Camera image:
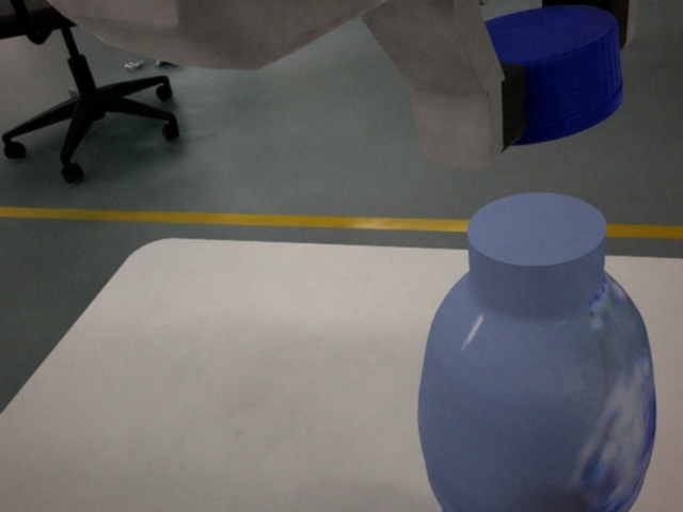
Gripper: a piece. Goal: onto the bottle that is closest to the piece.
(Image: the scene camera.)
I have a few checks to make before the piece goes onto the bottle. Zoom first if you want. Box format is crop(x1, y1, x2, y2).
crop(263, 0, 683, 420)
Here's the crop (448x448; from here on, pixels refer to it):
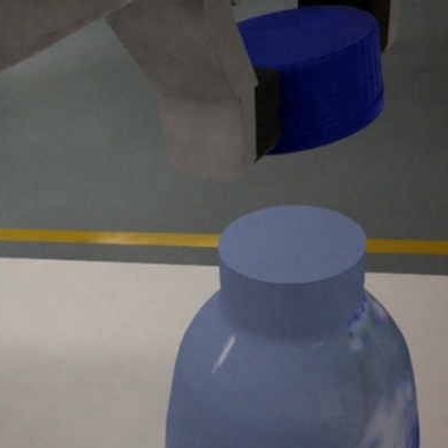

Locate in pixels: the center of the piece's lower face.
[288, 114]

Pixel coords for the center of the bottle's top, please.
[290, 241]

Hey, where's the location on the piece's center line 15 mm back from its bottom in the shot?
[279, 49]

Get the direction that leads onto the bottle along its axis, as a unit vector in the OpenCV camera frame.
[0.15, 0.80, 0.58]

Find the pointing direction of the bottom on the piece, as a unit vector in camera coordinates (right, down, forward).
[0.25, 0.82, 0.51]

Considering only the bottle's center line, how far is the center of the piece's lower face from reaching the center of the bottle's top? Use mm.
32.0 mm

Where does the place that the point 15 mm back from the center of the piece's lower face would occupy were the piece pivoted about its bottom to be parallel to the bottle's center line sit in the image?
[288, 49]

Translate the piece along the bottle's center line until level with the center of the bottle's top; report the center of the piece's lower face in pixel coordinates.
[288, 234]

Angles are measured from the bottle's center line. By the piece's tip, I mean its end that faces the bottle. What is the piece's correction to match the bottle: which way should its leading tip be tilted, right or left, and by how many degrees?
Left, 7 degrees

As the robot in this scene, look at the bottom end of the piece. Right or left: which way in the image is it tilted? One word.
right

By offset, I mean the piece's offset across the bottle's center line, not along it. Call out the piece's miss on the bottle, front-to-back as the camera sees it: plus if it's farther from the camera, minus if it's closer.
+2.9 mm

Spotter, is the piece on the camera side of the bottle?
No

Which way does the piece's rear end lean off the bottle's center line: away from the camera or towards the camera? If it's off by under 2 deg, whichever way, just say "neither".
away
